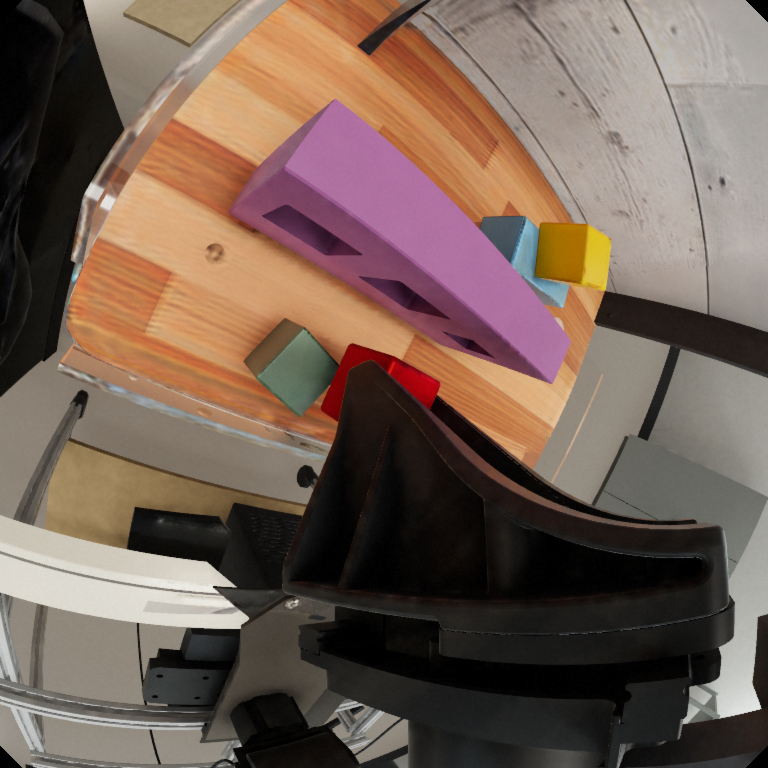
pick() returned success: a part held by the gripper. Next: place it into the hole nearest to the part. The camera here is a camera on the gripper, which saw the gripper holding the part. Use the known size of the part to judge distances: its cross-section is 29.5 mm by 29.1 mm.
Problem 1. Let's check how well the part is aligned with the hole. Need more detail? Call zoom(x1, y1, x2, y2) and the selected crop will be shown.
zoom(300, 200, 540, 440)
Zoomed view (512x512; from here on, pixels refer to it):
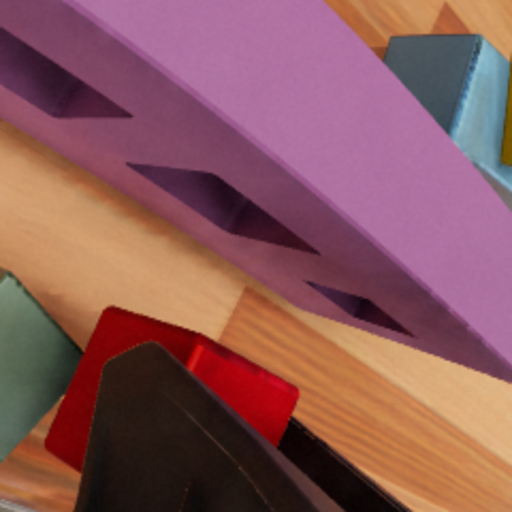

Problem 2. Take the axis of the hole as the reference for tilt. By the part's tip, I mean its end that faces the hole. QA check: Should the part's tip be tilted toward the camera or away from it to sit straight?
The tip should be tilted 3° toward the camera.

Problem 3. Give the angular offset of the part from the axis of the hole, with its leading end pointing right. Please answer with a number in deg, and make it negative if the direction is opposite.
-3

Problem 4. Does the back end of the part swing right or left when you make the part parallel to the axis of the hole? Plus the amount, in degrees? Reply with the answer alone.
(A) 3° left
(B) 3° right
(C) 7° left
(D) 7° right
A

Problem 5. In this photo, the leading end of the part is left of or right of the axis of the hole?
right

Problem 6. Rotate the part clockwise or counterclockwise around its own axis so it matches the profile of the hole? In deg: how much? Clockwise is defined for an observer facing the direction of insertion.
counterclockwise, 3°

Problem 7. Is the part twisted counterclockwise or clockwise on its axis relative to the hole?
clockwise
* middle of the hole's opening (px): (221, 207)
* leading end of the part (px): (204, 345)
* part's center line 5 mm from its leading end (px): (193, 369)
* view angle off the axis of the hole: 78°
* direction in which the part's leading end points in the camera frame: [0.41, -0.91, 0.02]
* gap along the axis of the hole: 25.9 mm
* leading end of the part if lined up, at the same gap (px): (160, 324)
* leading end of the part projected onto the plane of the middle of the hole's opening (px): (266, 222)
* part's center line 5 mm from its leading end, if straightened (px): (191, 369)
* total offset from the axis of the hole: 10.9 mm
